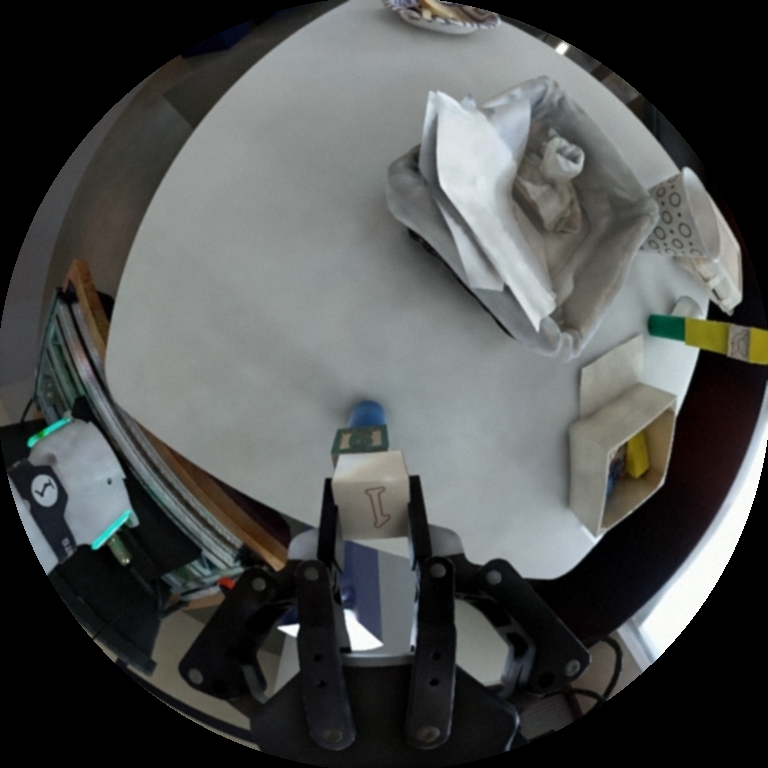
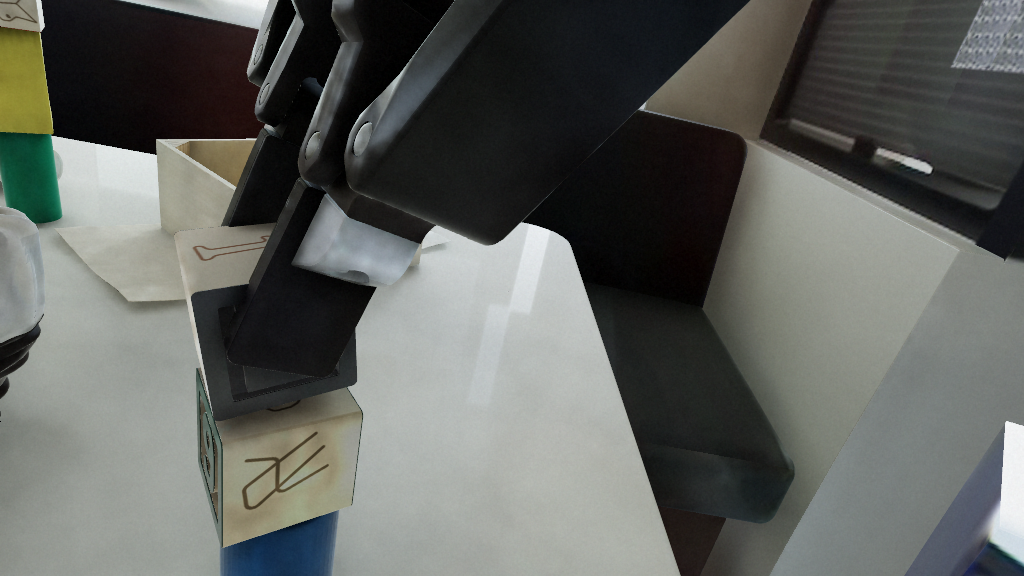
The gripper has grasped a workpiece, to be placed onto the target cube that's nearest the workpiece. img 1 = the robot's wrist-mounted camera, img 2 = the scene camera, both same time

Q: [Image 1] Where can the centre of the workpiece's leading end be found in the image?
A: (373, 479)
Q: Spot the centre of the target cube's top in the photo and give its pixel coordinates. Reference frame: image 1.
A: (363, 475)
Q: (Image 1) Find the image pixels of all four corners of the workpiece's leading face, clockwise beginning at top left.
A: (339, 453), (401, 449), (404, 501), (346, 505)
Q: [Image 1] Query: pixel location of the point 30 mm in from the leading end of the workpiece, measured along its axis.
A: (371, 513)
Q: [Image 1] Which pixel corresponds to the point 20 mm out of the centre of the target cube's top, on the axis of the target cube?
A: (362, 499)
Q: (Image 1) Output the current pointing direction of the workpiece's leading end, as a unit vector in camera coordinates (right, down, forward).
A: [-0.02, -0.13, 0.99]
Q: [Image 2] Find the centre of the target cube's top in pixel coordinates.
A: (279, 388)
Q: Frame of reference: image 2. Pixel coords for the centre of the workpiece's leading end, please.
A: (274, 364)
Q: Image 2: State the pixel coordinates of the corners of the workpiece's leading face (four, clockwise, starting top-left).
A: (195, 345), (320, 320), (357, 384), (214, 423)
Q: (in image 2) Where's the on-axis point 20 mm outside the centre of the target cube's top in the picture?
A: (281, 314)
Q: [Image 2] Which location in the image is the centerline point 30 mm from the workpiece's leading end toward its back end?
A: (261, 251)
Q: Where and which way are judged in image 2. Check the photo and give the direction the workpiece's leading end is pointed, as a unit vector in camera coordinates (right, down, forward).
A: [-0.11, 0.88, 0.47]
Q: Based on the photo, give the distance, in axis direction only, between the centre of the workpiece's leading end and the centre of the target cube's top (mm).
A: 3.6 mm
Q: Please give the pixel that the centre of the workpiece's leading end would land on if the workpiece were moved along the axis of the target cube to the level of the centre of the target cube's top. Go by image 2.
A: (274, 377)
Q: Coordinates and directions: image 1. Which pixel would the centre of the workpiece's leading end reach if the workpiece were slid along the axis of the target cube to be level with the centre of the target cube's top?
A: (373, 475)
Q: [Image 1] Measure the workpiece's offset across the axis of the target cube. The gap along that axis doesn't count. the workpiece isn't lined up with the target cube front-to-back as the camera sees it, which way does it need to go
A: back, away from the camera
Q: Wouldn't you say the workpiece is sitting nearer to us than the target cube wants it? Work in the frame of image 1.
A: Yes
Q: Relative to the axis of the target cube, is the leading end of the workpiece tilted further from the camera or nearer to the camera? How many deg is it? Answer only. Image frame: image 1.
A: further, 6°
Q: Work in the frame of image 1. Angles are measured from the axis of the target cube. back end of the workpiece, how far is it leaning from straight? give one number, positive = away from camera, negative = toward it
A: -6°
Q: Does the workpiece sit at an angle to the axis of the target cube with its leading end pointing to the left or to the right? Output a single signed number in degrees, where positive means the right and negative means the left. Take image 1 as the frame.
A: 1
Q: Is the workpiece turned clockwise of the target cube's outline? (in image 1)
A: Yes.
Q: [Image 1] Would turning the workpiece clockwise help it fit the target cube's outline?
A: No.
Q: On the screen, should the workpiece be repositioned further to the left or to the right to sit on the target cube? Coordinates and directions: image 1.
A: It should be repositioned further to the left.
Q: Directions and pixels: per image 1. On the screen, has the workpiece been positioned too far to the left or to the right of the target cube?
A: It has been positioned too far to the right.
